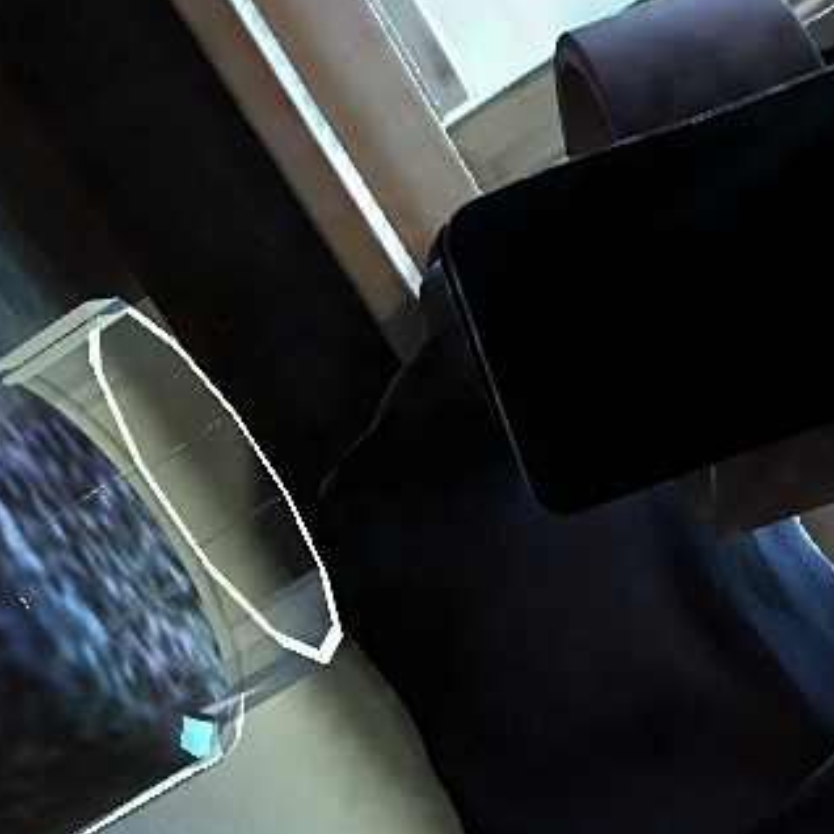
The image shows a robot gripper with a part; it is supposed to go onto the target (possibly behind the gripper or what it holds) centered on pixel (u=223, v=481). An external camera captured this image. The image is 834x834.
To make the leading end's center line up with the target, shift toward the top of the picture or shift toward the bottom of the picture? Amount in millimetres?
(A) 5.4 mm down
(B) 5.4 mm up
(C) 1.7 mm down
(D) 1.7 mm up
B

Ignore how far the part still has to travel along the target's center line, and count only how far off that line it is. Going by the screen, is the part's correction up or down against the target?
The correction is up on the screen.

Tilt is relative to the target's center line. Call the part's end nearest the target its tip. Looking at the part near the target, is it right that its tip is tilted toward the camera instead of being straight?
Yes

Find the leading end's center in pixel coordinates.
(634, 300)

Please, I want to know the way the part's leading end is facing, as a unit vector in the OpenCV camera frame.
[-0.95, 0.32, 0.05]

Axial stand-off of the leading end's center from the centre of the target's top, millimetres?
38.3 mm

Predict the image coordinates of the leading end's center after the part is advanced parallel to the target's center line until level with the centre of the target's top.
(258, 533)
